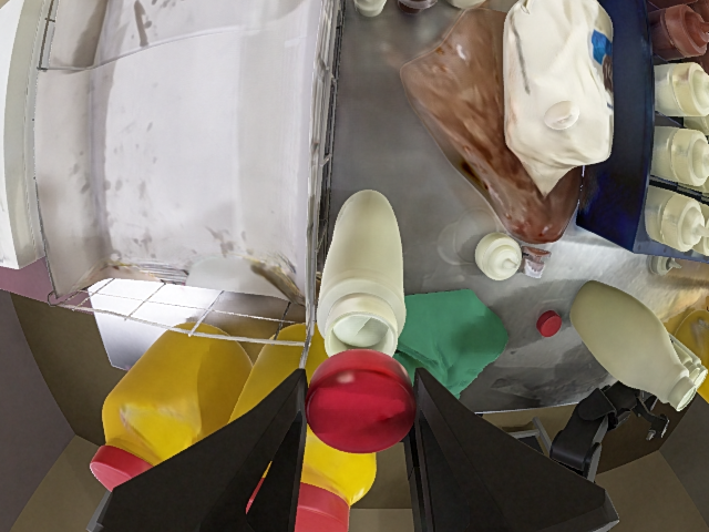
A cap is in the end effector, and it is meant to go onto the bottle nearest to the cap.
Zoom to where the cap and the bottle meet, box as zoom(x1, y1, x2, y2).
zoom(260, 260, 460, 460)
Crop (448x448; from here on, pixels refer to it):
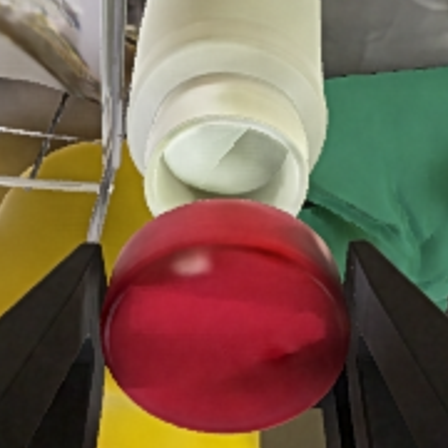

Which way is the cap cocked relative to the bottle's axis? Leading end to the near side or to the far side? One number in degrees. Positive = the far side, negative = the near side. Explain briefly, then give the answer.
If it were straight, the cap would be seen about 44° from end-on
It's seen about 34° from end-on
Its back end leans 44 - 34 = 10° to the near side, so its leading end points to the far side
Final answer: 10

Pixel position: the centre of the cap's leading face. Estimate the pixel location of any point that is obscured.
[225, 300]

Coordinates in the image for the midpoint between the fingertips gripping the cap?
[225, 273]

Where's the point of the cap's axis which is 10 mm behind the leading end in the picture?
[225, 336]

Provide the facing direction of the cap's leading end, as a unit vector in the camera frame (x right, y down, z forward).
[0.03, -0.18, 0.98]

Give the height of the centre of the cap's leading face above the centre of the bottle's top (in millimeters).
29.9

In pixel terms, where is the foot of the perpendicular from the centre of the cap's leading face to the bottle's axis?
[225, 290]

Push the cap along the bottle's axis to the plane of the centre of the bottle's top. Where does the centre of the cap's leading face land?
[226, 196]
